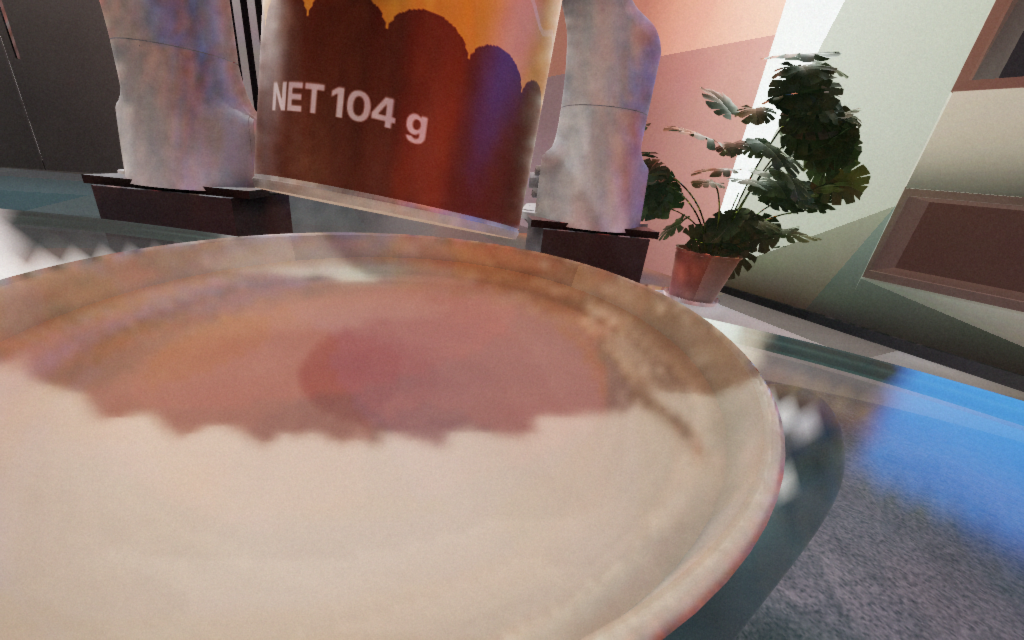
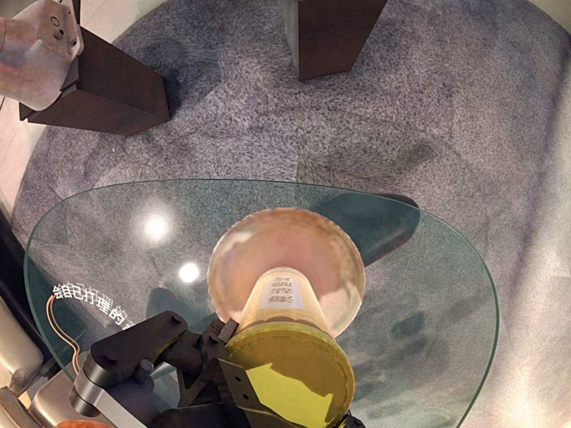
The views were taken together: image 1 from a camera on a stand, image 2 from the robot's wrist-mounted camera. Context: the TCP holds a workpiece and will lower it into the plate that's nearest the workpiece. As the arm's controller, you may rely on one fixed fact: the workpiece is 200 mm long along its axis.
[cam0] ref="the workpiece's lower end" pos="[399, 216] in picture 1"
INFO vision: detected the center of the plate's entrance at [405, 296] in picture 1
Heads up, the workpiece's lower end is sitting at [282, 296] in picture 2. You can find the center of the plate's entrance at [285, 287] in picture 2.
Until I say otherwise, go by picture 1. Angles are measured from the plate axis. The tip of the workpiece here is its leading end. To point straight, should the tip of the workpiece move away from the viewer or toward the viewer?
away

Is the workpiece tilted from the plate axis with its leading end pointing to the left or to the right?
left

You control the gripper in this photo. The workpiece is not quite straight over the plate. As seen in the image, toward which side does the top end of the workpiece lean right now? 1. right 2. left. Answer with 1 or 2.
1

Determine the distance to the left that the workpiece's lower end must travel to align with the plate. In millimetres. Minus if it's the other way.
-2

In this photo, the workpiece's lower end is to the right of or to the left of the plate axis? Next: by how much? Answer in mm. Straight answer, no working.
left, 2 mm

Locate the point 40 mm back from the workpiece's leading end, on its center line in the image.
[419, 60]

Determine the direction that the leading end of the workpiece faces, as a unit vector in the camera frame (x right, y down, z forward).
[-0.19, 0.96, 0.20]

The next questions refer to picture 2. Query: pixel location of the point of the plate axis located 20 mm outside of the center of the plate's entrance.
[284, 294]

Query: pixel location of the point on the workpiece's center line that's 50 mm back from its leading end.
[282, 308]

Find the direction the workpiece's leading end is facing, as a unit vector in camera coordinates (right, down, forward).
[-0.01, 0.04, 1.00]

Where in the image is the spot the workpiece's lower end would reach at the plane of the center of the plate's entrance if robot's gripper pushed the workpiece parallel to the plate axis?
[283, 287]

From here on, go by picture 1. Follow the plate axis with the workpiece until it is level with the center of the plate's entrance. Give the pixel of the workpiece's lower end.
[399, 295]

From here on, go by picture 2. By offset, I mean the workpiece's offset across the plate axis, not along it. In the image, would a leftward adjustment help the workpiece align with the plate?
No

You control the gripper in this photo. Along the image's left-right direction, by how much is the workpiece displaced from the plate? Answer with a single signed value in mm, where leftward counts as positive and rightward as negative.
+2 mm
